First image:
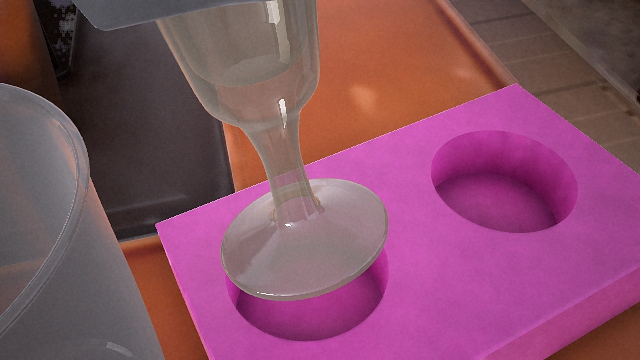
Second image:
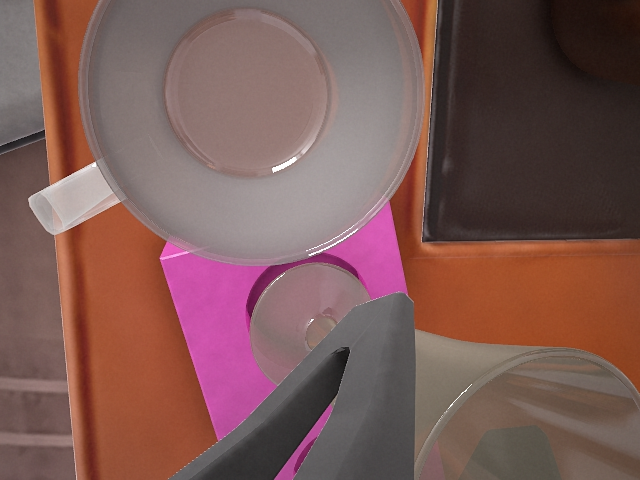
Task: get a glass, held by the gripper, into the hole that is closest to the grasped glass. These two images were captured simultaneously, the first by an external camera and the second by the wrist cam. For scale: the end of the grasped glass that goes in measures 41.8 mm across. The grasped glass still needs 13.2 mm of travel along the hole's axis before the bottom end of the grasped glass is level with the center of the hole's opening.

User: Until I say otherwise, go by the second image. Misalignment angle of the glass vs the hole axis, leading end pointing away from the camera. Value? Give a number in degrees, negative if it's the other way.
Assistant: +4

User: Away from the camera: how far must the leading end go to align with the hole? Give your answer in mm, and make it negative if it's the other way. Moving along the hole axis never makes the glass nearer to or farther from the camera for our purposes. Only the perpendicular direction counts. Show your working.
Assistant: The second image: leading end at (313,327), hole at (309,312)
The first image: leading end at (304,236), hole at (307,266)
Let g be the gap along the axis, d the offset away from the second image's camera, and s the offset to the right in the second image
s ≈ -0.3 mm
In the second image it looks 4.8 mm out along the axis: 0.38 g + 0.92 d = 4.8
In the first image it looks 7.3 mm out along the axis: 0.57 g + 0.38 d + 0.73 s = 7.3
Solving: g = 13.4 mm, d = -0.3 mm
Final answer: +0.3

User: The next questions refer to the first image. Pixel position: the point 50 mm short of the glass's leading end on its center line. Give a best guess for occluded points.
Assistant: (243,45)

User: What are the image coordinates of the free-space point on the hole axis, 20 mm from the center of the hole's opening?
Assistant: (303,217)

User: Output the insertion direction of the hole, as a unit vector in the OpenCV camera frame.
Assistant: [0.02, 0.69, 0.72]

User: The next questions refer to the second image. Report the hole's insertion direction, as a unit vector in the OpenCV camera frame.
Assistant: [-0.13, -0.25, 0.96]

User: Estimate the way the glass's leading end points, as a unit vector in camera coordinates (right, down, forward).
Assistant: [-0.36, -0.09, 0.93]

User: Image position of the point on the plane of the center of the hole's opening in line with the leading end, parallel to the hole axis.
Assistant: (308,312)

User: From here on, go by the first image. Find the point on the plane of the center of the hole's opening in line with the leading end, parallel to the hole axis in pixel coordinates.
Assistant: (306,267)

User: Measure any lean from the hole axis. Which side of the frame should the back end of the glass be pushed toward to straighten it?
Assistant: Right

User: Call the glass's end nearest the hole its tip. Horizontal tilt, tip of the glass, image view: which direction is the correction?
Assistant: Left
